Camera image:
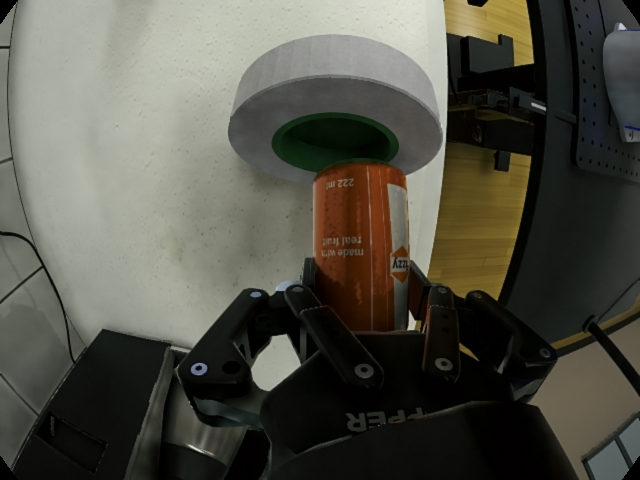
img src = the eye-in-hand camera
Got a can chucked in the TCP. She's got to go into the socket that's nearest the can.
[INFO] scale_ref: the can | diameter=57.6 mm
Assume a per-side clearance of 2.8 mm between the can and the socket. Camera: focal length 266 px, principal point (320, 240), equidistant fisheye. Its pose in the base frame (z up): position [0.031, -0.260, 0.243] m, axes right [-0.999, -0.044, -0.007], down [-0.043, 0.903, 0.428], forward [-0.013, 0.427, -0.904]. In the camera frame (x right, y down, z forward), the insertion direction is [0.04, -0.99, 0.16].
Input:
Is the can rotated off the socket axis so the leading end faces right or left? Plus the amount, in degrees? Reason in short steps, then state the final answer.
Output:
Leading end at (359, 171)
50 mm back along its center line: (361, 251)
If it were straight, that would be at (359, 251)
The difference has a component of 2.4 px right
At about 1.69 px/mm, that's 2.4 / 1.69 = 1.4 mm
Its tail end leans asin(1.4 / 50) = 2° that way, so its leading end points left
Answer: left, 2°
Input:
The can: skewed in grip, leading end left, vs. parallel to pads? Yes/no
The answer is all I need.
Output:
yes
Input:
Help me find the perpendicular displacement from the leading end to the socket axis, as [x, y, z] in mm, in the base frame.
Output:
[16.9, -10.1, 14.8]
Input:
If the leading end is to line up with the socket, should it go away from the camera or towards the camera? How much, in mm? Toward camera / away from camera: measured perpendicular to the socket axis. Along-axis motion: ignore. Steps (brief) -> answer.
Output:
Leading end at (359, 171), socket at (335, 149)
Gap along the axis ≈ 5.0 mm
Pushed straight in, it lands at (359, 164)
Its miss has a component of 14.7 px away from the camera
Scale that way ≈ 0.74 px/mm
Offset = 14.7 / 0.74 = 19.9 mm
Answer: towards, 19.9 mm
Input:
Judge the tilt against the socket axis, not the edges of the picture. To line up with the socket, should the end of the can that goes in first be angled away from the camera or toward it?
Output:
away
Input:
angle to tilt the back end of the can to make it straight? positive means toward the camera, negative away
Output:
+4°
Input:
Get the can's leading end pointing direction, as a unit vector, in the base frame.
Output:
[0.04, -0.86, -0.51]
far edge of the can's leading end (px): (358, 183)
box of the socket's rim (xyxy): [279, 117, 390, 171]
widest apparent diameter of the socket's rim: 112 px
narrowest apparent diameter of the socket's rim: 53 px
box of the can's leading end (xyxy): [321, 156, 398, 183]
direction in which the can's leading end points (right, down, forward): [0.01, -1.00, 0.09]
